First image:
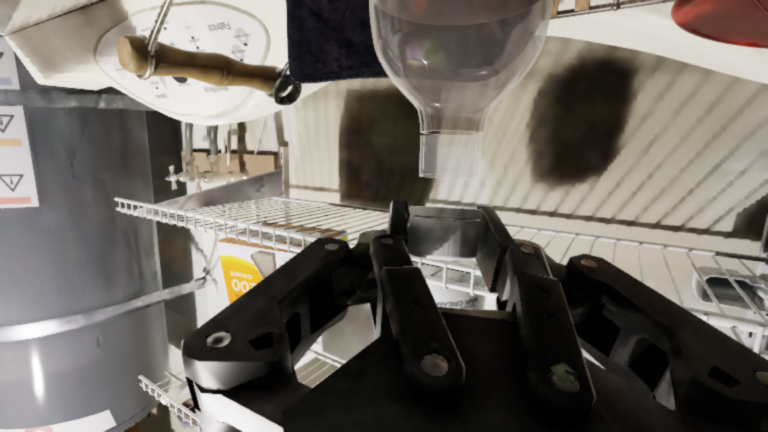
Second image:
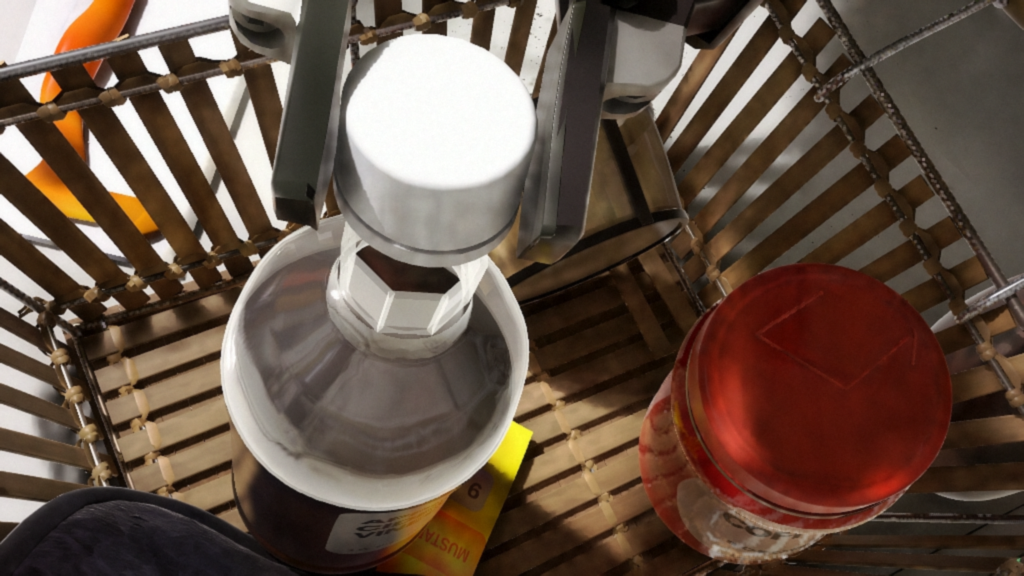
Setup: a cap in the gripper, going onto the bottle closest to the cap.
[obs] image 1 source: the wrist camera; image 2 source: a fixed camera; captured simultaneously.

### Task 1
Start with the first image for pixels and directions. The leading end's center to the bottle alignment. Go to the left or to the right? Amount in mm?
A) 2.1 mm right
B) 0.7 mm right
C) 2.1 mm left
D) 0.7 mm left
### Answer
B
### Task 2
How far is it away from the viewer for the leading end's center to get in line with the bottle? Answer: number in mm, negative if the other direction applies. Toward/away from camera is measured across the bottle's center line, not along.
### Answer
2.5
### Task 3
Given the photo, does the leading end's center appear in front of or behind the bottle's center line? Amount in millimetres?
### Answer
in front, 2.5 mm
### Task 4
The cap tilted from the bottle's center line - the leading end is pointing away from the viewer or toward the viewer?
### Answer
away
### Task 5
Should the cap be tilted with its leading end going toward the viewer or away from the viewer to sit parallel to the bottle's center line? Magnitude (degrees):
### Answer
toward, 9°
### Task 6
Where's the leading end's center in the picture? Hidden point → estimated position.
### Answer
[445, 207]
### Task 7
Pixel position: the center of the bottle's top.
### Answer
[448, 176]
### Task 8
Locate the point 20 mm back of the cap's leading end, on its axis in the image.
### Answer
[442, 253]
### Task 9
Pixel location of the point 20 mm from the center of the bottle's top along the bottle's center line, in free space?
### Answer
[446, 222]
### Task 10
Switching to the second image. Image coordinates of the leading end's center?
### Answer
[426, 187]
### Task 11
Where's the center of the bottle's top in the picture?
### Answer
[419, 235]
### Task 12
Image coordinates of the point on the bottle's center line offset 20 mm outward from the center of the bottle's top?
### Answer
[438, 180]
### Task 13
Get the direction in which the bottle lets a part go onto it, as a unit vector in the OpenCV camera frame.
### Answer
[-0.23, 0.39, 0.89]
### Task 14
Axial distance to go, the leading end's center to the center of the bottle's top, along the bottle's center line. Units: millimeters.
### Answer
13.1 mm
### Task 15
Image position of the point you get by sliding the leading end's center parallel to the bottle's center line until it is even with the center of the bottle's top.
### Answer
[414, 222]
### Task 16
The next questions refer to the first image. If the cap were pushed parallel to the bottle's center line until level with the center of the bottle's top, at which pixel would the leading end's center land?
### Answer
[446, 176]
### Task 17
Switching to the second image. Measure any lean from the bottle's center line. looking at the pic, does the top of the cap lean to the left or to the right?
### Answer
left
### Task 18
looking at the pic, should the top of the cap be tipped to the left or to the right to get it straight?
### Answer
right
